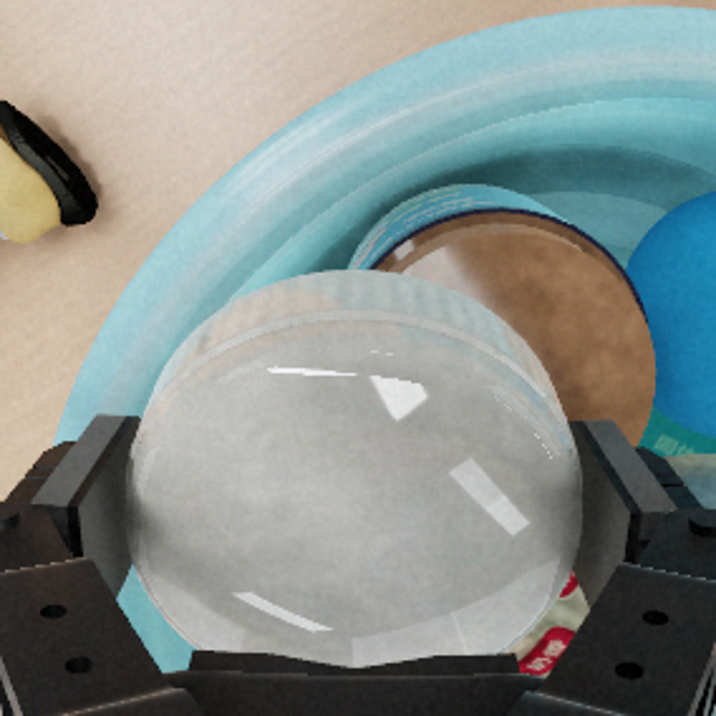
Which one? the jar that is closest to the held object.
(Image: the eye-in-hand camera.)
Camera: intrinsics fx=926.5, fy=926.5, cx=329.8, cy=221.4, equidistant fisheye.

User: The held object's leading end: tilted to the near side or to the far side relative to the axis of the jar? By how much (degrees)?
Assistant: near side, 11.2°

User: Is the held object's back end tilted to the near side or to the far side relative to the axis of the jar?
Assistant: far side
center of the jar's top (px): [503, 390]
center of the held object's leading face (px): [353, 464]
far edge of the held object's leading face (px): [394, 613]
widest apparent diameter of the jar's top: 318 px
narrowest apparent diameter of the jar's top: 294 px
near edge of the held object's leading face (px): [302, 273]
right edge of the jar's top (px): [656, 354]
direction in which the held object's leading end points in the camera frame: [0.02, -0.33, 0.94]
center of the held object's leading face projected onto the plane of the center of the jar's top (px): [355, 407]
